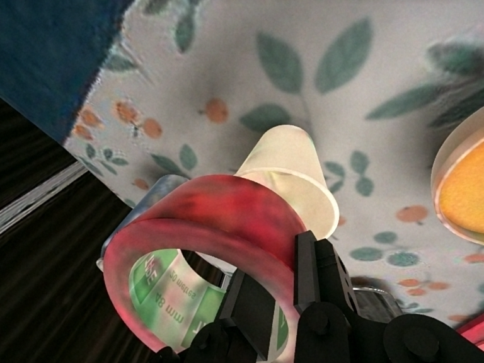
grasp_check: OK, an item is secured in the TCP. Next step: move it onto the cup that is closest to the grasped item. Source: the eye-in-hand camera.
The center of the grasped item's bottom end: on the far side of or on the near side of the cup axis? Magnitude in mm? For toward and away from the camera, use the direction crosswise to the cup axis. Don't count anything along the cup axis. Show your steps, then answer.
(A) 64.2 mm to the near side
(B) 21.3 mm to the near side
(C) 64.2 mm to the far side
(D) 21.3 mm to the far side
Leading end at x=229, y=249, cup at x=273, y=216
Gap along the axis ≈ 19.5 mm
Pushed straight on, it lands at x=237, y=226
Its miss has a component of 19.0 px to the far side
Scale that way ≈ 0.89 px/mm
Offset = 19.0 / 0.89 = 21.3 mm
Answer: D
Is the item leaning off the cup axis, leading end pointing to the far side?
yes
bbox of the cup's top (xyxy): [217, 167, 338, 250]
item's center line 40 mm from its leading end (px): x=205, y=304
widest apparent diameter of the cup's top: 123 px
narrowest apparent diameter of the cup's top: 81 px
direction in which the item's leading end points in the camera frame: [0.25, -0.36, 0.90]
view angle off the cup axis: 50°
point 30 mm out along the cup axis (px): x=266, y=258
